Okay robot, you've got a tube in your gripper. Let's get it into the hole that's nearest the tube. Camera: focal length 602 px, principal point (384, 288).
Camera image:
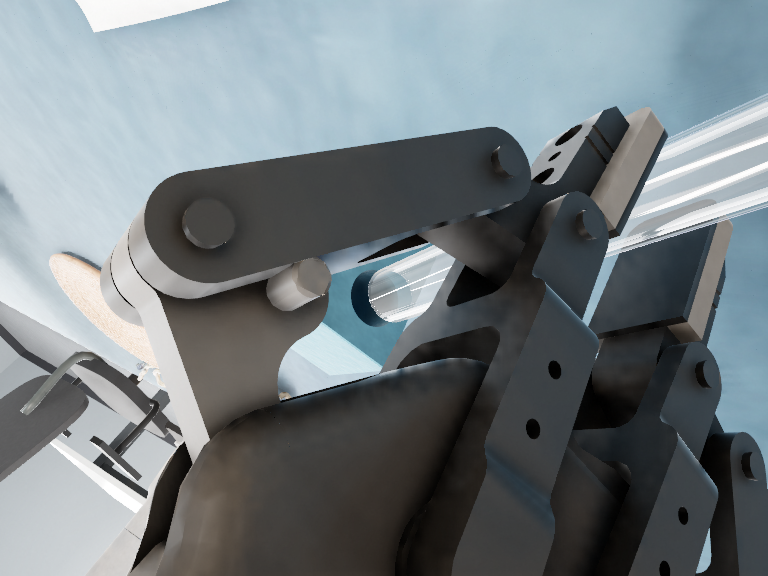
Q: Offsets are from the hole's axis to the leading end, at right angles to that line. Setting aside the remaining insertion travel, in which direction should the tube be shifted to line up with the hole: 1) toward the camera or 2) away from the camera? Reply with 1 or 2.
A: 1
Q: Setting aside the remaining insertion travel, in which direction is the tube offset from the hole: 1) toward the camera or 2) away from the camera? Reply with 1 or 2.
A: 2
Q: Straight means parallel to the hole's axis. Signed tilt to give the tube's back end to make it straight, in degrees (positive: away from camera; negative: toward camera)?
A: +2°
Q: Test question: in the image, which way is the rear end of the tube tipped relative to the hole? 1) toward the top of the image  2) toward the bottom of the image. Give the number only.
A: 1
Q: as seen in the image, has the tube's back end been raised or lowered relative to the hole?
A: it's been raised.
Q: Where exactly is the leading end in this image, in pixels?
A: (391, 295)
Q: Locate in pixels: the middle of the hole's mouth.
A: (375, 298)
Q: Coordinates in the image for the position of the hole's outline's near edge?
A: (352, 304)
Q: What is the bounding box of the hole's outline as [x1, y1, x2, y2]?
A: [350, 269, 398, 326]
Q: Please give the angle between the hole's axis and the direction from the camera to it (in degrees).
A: 36°
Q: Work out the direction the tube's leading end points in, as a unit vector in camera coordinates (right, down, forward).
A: [-0.55, 0.22, 0.81]
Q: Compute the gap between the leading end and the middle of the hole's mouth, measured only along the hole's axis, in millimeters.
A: 2 mm
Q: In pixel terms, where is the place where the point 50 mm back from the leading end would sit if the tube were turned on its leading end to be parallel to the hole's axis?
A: (494, 268)
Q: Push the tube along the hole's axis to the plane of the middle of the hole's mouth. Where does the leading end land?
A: (387, 296)
